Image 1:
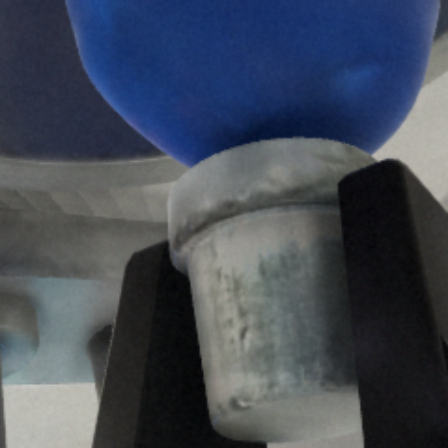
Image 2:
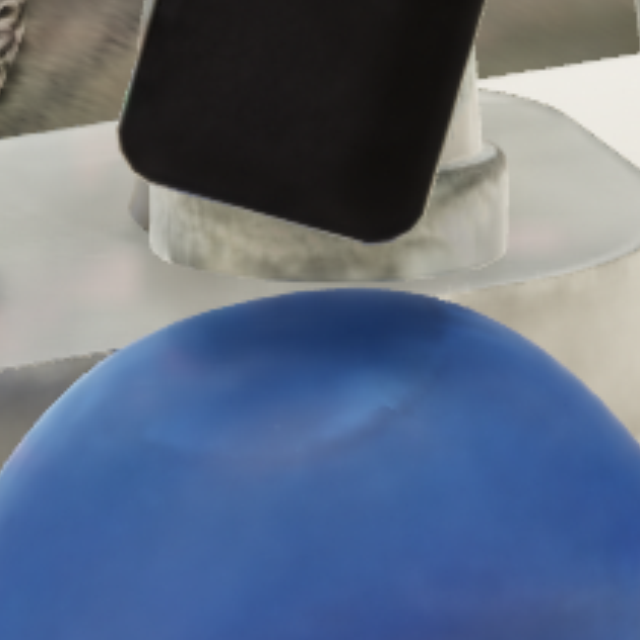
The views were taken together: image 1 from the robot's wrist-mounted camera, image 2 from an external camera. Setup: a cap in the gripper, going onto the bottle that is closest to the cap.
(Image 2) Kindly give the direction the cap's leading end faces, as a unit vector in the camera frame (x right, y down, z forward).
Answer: [0.00, 0.98, 0.20]
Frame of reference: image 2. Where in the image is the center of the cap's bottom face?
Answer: [328, 251]
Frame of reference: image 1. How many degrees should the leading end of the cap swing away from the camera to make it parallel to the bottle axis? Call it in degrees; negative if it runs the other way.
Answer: +1
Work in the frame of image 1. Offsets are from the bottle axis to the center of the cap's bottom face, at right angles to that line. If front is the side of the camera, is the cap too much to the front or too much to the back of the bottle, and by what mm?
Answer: Too much to the back, 2 mm.
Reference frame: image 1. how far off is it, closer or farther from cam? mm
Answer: farther, 2 mm
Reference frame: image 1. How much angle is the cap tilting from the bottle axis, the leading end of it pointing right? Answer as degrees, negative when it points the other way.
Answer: +9
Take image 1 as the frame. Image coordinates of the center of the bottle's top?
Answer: [297, 154]
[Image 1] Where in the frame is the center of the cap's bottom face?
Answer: [276, 193]
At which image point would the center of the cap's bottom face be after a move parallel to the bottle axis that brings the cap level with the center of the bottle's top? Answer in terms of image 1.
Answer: [269, 171]
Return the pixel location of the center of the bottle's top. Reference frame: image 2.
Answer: [331, 309]
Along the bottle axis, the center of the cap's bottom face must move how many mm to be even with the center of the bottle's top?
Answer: 3 mm
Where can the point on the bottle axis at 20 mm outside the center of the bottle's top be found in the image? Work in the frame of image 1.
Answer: [355, 318]
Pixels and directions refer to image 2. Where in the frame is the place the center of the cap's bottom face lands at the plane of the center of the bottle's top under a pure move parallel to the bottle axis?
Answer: [330, 290]
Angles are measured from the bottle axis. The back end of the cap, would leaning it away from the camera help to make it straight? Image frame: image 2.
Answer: No
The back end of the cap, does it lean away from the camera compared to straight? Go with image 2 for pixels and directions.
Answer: Yes
